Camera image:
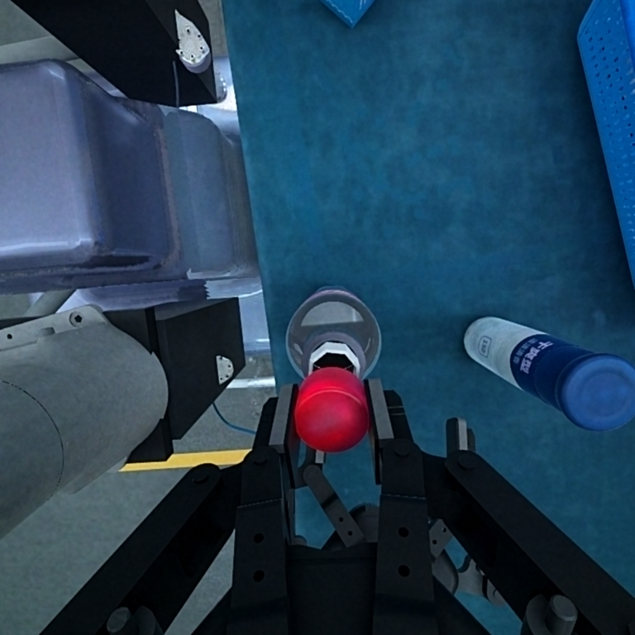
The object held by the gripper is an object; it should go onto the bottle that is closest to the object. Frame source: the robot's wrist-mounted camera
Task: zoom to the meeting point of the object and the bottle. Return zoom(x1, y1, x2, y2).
zoom(270, 300, 440, 470)
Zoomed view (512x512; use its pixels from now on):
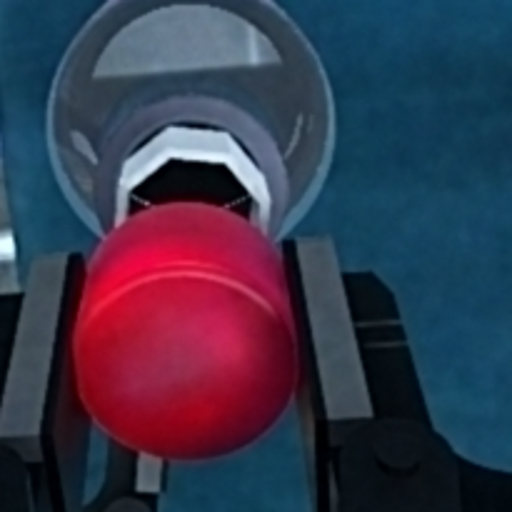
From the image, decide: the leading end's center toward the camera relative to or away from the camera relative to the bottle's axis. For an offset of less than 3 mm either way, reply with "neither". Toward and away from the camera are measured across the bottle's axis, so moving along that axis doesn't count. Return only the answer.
Away
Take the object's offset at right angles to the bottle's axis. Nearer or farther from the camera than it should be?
farther
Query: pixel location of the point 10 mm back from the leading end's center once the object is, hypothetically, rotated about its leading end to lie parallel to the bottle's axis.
[187, 323]
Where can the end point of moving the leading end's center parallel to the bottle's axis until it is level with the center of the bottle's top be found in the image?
[187, 282]
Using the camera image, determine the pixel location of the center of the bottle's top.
[191, 224]
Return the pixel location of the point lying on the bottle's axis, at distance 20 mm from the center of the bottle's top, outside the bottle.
[191, 267]
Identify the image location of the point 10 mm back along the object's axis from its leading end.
[185, 332]
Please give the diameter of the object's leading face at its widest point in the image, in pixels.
206 px
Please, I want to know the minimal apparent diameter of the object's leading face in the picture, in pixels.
186 px
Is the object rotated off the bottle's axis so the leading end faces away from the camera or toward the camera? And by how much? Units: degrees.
Toward, 7.7°
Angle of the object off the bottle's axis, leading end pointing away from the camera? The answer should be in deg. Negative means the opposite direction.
-7.7
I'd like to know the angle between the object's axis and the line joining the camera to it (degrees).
27.4°
